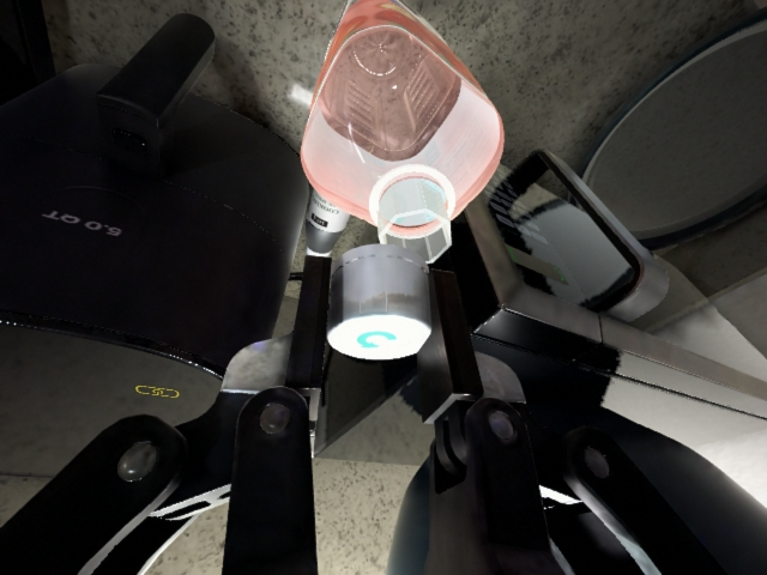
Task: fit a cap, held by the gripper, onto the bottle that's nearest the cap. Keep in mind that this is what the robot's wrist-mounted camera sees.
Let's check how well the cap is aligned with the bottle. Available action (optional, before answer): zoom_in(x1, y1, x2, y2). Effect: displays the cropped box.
zoom_in(250, 190, 460, 400)
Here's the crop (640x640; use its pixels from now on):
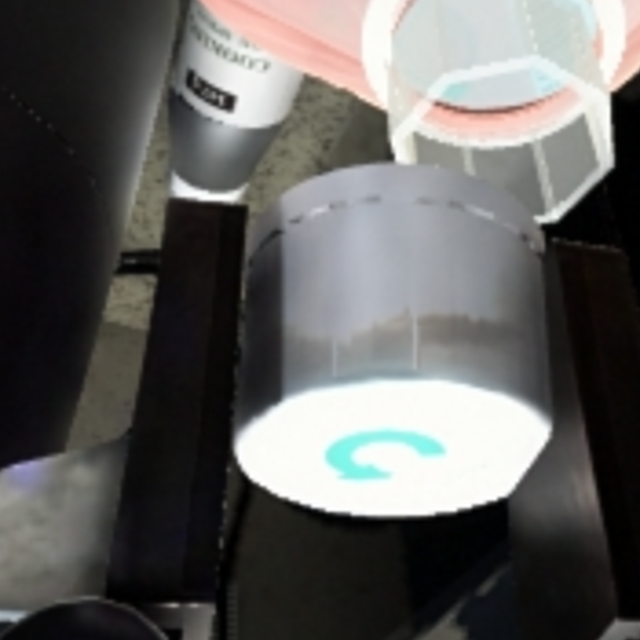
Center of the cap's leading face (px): (397, 258)
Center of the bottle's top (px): (503, 152)
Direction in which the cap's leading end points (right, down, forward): [-0.01, -0.83, 0.56]
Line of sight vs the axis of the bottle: 40°
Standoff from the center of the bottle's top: 10.9 mm
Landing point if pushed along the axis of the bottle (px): (393, 189)
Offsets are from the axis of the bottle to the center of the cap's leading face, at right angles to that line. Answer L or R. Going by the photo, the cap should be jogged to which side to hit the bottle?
R
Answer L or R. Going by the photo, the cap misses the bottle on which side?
L
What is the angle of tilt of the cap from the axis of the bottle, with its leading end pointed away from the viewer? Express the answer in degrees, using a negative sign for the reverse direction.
-7
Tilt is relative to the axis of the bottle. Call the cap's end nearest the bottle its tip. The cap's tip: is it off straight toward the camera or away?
Toward, by 7°.
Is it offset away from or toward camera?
Away
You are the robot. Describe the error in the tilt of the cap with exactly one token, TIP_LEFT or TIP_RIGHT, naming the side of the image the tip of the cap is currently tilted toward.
TIP_RIGHT
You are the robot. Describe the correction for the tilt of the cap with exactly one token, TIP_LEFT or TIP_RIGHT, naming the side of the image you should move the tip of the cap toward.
TIP_LEFT
